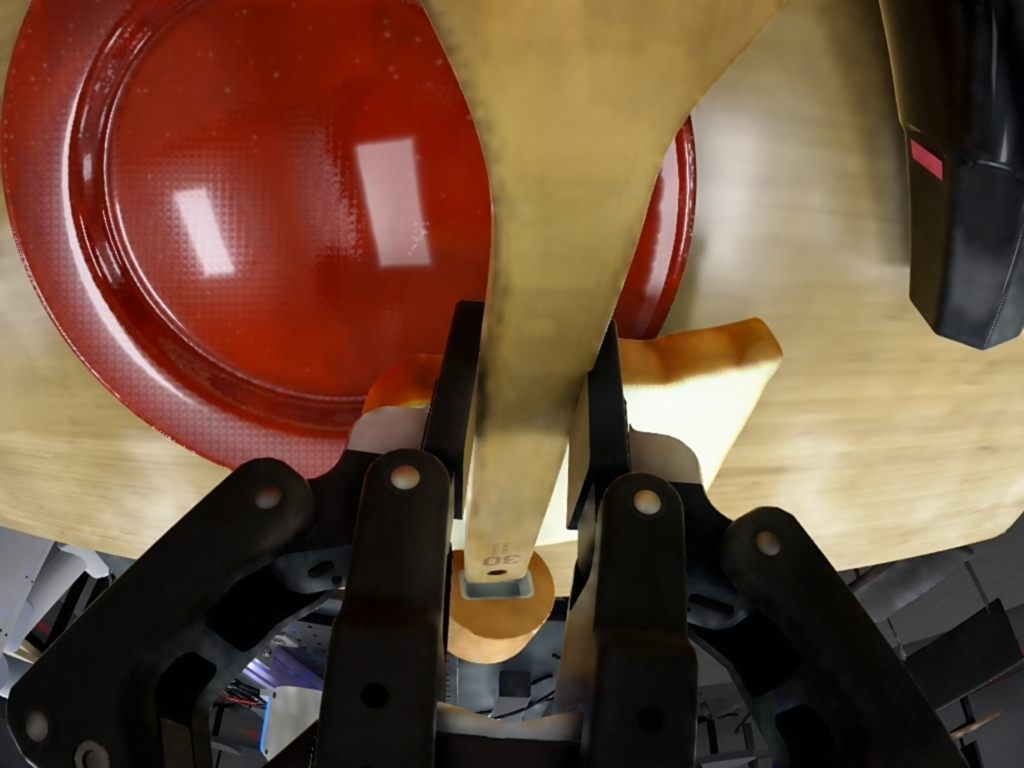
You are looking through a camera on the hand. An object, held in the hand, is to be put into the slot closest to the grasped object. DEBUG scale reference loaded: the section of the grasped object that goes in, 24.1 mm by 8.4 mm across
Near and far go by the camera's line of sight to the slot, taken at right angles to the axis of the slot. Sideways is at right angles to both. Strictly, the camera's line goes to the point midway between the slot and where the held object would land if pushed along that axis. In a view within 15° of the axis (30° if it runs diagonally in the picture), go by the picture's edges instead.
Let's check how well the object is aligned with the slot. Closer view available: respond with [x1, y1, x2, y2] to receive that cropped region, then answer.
[420, 450, 640, 670]
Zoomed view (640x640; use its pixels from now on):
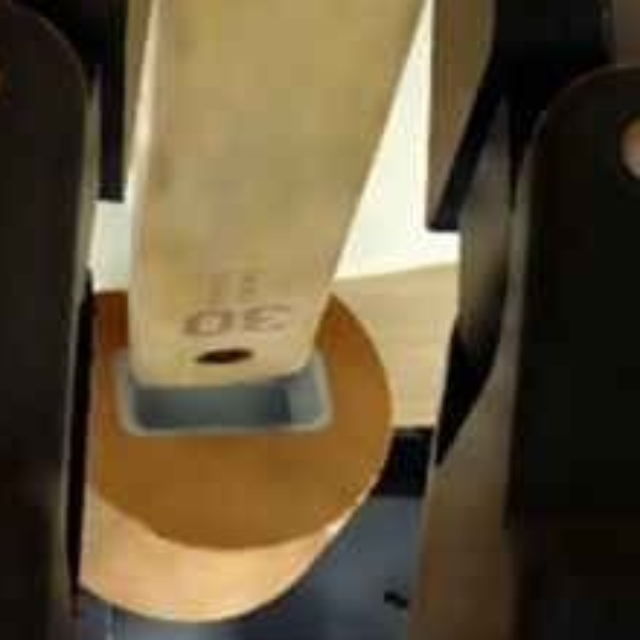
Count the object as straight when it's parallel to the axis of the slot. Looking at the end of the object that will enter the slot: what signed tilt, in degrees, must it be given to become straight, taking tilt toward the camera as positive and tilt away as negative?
15°
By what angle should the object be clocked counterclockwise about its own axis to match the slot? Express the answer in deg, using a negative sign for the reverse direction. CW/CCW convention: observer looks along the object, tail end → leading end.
1
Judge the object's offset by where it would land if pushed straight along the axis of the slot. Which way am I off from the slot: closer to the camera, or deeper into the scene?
Closer to the camera.
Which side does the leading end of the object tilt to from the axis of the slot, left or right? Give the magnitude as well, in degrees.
Right, 4 degrees
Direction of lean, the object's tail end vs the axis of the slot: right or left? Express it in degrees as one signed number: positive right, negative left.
-4
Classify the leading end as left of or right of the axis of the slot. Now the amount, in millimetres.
Left, 2.8 mm
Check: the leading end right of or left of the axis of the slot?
Left
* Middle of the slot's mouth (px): (223, 388)
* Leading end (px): (216, 359)
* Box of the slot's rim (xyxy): [124, 347, 323, 430]
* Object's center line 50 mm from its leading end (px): (238, 235)
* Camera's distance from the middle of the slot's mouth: 23.5 cm
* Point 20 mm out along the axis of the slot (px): (257, 325)
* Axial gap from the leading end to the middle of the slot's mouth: 13.8 mm
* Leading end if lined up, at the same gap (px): (246, 346)
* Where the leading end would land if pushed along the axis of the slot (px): (195, 401)
